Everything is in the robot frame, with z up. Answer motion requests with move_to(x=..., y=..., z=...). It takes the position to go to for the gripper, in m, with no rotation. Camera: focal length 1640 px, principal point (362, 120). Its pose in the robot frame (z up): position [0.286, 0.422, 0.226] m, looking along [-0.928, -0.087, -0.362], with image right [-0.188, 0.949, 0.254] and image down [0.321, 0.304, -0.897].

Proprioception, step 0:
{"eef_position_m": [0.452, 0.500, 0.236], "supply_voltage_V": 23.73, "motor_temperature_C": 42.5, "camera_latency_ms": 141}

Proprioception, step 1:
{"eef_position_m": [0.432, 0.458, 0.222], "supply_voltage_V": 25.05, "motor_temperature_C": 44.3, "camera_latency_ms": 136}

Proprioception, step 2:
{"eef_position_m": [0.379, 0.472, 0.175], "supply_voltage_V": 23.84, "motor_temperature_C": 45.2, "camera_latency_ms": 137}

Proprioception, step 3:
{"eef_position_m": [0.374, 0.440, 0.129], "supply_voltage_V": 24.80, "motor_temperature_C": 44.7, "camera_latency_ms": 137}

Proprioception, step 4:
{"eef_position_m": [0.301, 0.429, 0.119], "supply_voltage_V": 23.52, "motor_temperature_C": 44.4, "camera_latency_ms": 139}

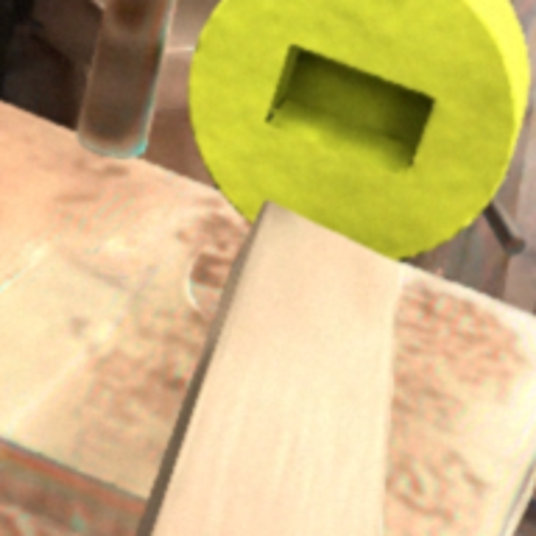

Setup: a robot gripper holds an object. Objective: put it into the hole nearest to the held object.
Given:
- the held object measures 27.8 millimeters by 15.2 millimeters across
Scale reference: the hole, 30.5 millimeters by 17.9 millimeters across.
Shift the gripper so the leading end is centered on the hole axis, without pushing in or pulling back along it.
move_to(x=0.301, y=0.423, z=0.137)
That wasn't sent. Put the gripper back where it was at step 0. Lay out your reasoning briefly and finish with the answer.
Now at [0.301, 0.429, 0.119]
Move by [0.151, 0.071, 0.117]
x: 0.301 + 0.151 = 0.452
y: 0.429 + 0.071 = 0.500
z: 0.119 + 0.117 = 0.236
Answer: move_to(x=0.452, y=0.500, z=0.236)
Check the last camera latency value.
139 ms
